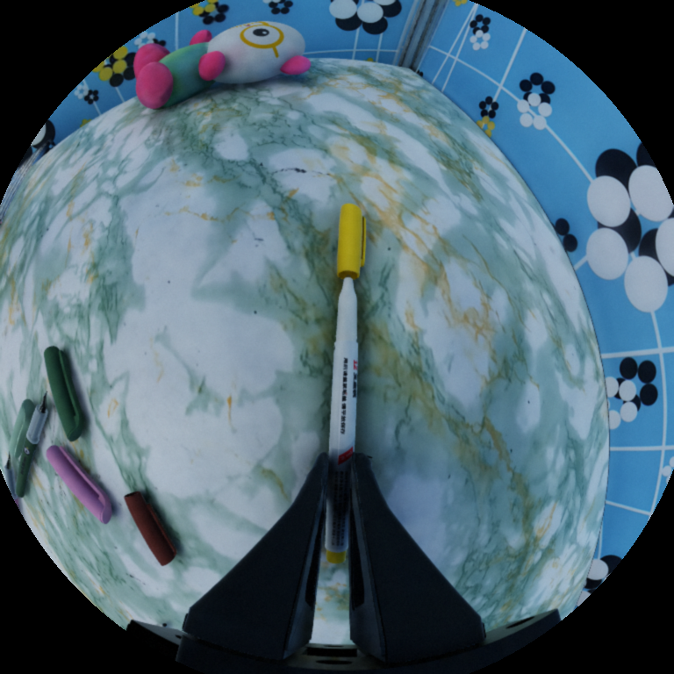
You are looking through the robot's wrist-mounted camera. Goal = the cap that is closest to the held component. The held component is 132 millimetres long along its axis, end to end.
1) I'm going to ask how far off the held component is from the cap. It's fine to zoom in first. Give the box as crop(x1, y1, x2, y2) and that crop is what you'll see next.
crop(290, 240, 390, 340)
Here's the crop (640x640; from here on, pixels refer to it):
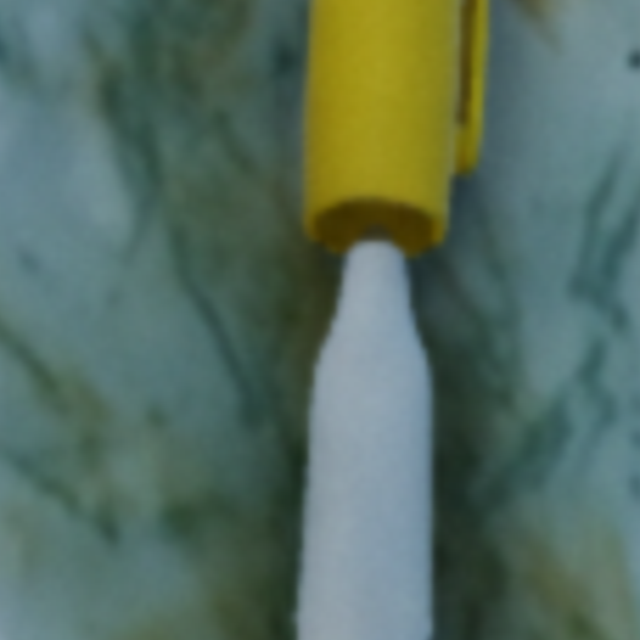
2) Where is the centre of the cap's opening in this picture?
(375, 230)
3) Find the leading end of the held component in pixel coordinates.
(376, 225)
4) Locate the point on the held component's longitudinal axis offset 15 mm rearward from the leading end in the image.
(370, 414)
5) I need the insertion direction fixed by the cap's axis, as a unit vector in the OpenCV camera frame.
[0.06, -0.97, 0.22]
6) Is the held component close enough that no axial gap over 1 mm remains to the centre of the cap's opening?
Yes
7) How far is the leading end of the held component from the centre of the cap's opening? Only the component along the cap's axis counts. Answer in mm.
0.6 mm
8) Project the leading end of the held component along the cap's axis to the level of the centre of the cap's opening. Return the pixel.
(377, 218)
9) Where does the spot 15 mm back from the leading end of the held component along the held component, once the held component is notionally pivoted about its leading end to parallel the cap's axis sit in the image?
(366, 417)
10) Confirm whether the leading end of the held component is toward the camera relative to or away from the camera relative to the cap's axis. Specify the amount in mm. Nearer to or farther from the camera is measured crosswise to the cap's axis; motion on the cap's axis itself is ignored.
2.0 mm toward
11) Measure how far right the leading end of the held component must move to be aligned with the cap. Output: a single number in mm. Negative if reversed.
-0.1
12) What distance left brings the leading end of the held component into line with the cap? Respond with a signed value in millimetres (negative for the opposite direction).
0.1
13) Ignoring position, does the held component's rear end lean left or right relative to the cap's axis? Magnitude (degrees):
1.0 deg right
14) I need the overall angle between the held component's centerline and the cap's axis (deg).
2.3
